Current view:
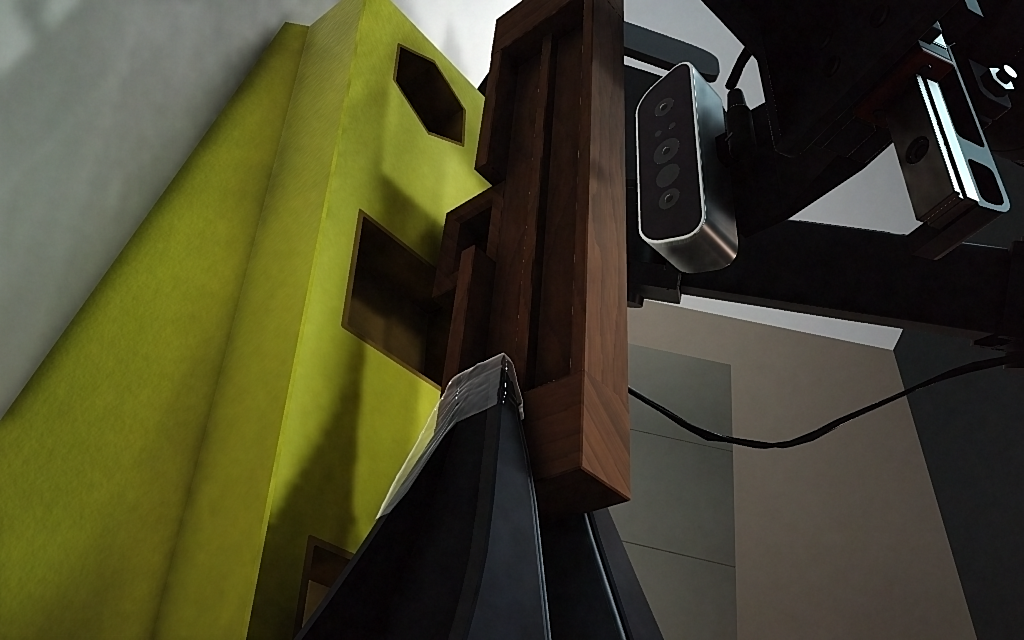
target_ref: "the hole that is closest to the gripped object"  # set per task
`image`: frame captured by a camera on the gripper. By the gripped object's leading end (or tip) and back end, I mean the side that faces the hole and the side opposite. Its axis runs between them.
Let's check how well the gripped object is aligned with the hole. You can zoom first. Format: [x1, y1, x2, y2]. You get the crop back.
[200, 90, 720, 610]
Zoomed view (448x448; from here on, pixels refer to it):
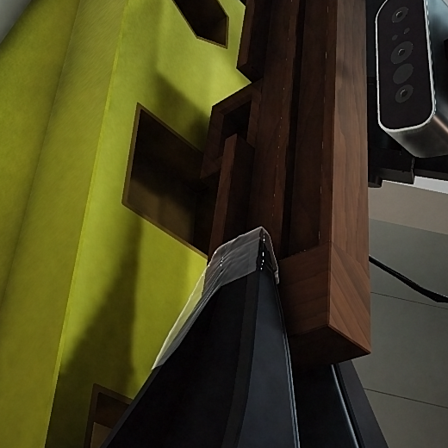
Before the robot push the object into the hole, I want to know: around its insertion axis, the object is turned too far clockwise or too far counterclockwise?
Too far clockwise
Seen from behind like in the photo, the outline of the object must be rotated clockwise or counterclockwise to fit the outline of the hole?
counterclockwise
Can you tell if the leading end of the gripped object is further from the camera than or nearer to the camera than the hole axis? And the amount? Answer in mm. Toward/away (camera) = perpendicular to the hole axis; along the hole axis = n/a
26.5 mm further
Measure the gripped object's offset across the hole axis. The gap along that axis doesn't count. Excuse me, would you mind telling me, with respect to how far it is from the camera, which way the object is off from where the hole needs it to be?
Too far from the camera
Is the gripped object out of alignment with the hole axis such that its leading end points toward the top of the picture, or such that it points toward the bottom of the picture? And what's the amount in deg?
0°
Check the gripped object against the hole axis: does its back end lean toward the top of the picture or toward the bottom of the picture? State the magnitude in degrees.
0°
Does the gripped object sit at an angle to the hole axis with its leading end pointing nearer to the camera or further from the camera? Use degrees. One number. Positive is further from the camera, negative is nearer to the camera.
5
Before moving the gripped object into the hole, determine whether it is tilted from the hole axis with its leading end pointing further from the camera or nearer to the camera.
Further
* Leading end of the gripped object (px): x=243, y=171
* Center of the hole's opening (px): x=183, y=188
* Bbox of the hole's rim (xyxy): [126, 108, 228, 267]
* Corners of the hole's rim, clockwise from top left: x=140, y=108, x=228, y=176, x=224, y=267, x=126, y=202
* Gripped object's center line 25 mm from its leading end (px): x=311, y=137
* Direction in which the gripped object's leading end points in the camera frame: [-0.76, 0.36, 0.55]
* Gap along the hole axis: 3.4 mm
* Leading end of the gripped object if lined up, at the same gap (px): x=192, y=182
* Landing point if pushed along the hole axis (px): x=234, y=176
